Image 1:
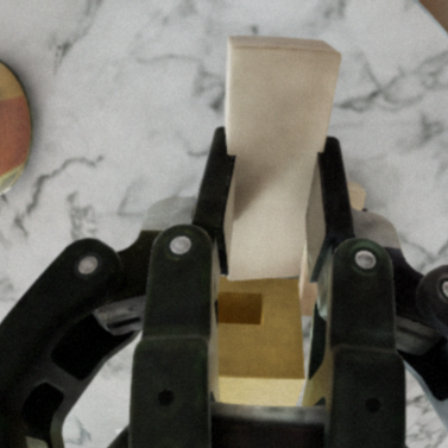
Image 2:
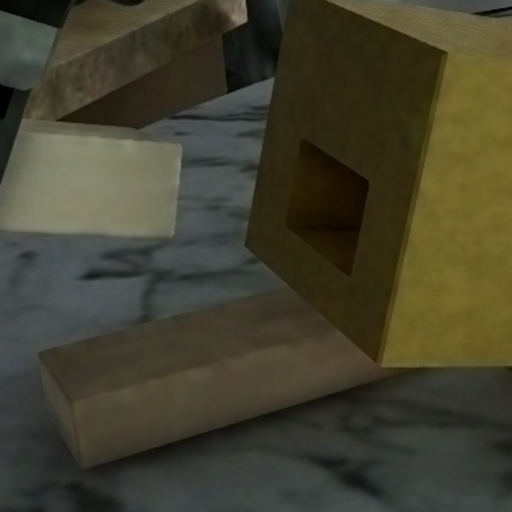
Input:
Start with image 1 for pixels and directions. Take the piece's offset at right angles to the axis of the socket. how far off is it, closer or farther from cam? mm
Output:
farther, 1 mm
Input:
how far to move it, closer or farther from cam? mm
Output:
closer, 1 mm
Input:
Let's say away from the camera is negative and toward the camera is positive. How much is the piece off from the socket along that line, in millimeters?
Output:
-1 mm
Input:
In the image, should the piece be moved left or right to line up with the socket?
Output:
Left
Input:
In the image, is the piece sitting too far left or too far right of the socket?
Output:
Right
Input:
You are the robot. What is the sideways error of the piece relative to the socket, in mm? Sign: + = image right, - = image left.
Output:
+10 mm
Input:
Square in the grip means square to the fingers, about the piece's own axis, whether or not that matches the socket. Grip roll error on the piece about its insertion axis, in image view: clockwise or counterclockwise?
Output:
counterclockwise
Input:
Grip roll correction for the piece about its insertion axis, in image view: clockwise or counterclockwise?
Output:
clockwise
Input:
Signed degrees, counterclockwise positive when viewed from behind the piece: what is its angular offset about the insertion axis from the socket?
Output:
+9
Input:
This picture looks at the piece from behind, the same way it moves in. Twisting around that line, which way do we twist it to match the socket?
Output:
Clockwise.
